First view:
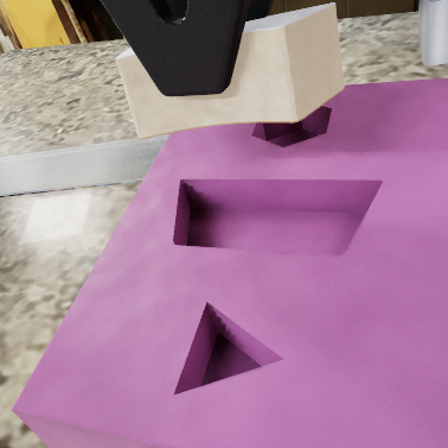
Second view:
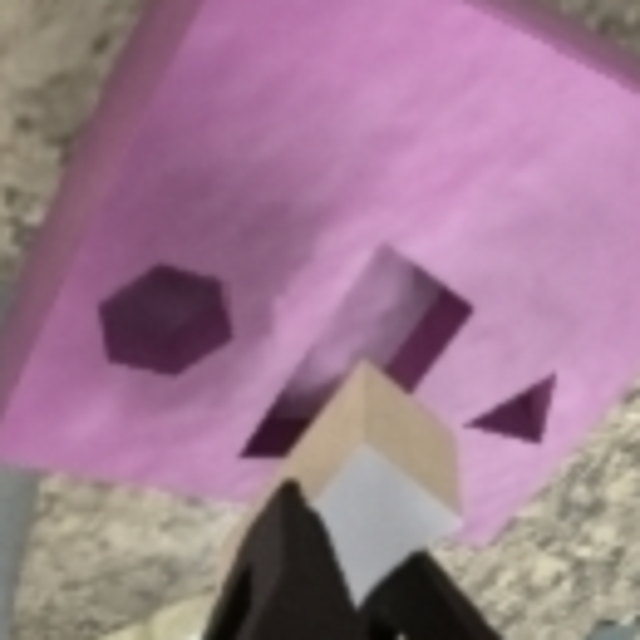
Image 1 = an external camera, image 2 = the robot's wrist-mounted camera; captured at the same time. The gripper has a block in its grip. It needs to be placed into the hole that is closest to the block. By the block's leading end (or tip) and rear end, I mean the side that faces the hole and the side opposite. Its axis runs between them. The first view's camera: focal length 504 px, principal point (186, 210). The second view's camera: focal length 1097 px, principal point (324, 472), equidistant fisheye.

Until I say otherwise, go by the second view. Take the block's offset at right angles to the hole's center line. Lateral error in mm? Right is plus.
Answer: -9.7 mm
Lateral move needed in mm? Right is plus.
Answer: 9.7 mm
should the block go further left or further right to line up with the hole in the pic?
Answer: further right
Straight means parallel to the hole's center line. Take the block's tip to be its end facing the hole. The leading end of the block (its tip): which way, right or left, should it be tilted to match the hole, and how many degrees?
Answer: Left, 14°
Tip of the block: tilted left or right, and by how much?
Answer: Right by 14°
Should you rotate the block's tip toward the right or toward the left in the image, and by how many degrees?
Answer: Toward the left, 14°
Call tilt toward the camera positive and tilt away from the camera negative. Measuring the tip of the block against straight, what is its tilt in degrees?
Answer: -8°
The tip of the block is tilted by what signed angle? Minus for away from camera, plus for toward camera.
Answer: -8°
